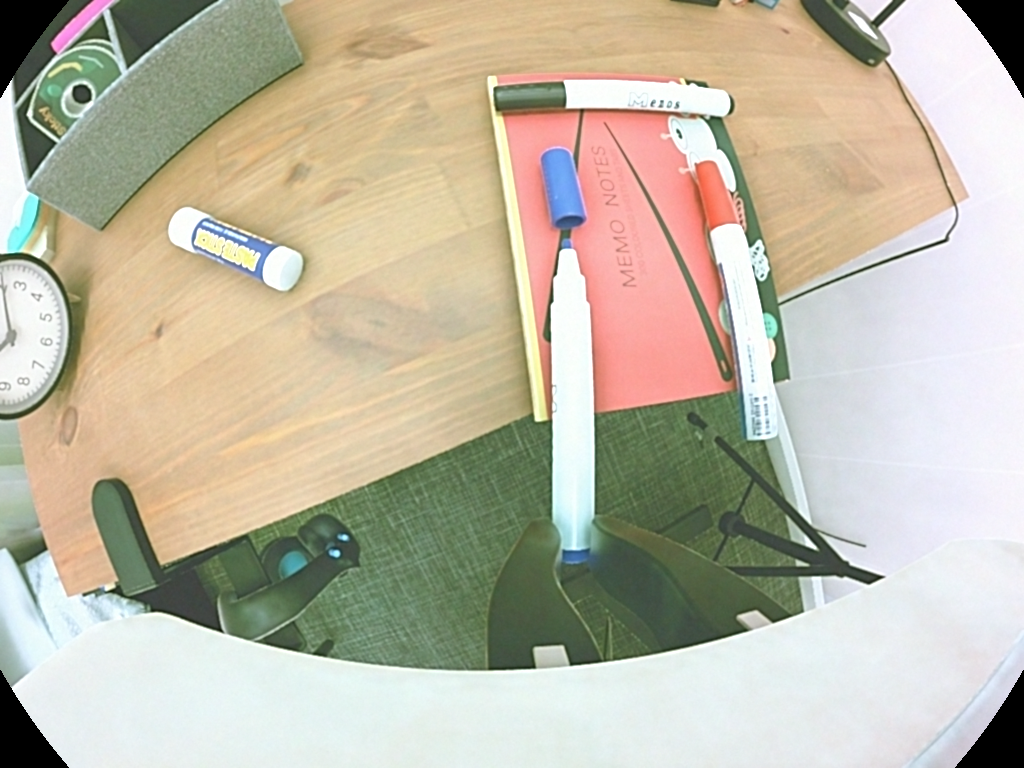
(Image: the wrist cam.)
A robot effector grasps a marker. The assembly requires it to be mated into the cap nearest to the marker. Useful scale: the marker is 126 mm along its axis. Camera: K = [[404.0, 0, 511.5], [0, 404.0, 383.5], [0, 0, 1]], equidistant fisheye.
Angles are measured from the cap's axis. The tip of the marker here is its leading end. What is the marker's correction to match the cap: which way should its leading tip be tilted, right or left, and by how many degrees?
Left, 6 degrees
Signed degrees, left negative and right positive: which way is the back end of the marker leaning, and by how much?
-6°
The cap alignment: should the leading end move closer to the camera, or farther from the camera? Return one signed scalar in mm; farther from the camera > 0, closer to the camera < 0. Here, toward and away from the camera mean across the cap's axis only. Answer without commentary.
-1.7
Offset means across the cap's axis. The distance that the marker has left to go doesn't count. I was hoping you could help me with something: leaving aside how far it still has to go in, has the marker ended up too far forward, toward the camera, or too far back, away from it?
back
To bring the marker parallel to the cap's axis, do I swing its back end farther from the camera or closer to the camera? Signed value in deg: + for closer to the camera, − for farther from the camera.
-7
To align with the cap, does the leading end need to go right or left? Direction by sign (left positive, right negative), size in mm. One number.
-2.4
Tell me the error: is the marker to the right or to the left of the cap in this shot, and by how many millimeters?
To the left, 2.4 millimeters
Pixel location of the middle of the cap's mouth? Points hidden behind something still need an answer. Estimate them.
(569, 222)
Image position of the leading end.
(566, 240)
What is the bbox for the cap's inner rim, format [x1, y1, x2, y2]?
[554, 215, 583, 228]
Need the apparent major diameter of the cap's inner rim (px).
29
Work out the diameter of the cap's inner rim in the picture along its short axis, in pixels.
12
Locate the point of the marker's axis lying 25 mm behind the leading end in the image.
(569, 295)
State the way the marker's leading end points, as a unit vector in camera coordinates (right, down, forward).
[0.00, -0.99, 0.16]
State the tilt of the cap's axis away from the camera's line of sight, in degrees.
65
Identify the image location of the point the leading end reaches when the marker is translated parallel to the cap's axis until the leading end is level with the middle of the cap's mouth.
(563, 224)
